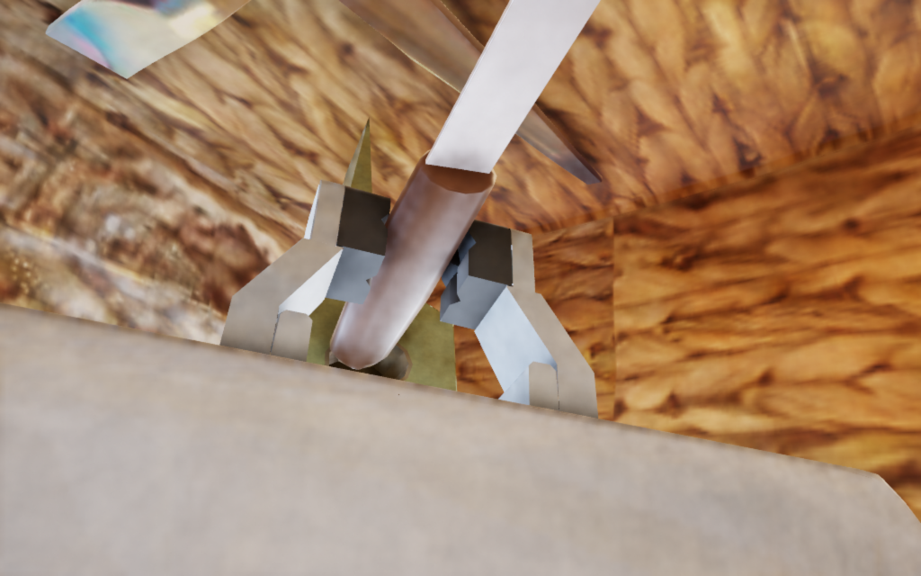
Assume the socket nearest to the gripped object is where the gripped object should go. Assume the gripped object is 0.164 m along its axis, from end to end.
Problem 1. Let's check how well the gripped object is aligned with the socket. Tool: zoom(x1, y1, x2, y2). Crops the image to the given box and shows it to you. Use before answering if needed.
zoom(240, 240, 460, 460)
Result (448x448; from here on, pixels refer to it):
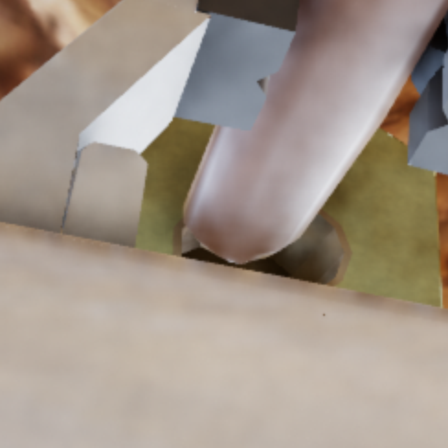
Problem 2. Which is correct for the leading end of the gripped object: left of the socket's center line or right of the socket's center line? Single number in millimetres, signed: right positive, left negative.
-5
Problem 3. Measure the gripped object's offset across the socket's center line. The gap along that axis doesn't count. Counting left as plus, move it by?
-5 mm
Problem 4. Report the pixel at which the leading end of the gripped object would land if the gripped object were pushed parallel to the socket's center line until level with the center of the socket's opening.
(231, 239)
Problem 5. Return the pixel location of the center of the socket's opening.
(264, 247)
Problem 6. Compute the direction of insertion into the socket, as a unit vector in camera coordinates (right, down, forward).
[-0.35, 0.39, 0.85]
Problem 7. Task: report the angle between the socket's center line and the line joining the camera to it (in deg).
23 degrees
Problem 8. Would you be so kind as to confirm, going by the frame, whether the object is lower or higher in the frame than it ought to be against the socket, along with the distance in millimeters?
Higher, 1 mm
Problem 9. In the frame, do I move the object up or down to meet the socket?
down
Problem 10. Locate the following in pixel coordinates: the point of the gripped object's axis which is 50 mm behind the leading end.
(339, 50)
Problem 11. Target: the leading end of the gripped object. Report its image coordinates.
(239, 228)
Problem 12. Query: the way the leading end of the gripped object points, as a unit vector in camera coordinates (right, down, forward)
[-0.33, 0.46, 0.82]
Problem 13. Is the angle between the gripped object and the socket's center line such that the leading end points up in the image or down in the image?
down
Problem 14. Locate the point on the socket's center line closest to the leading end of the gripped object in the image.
(272, 237)
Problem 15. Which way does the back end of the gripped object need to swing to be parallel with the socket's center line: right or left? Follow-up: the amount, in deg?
right, 1 degree
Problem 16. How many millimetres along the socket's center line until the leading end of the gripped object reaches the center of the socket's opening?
5 mm
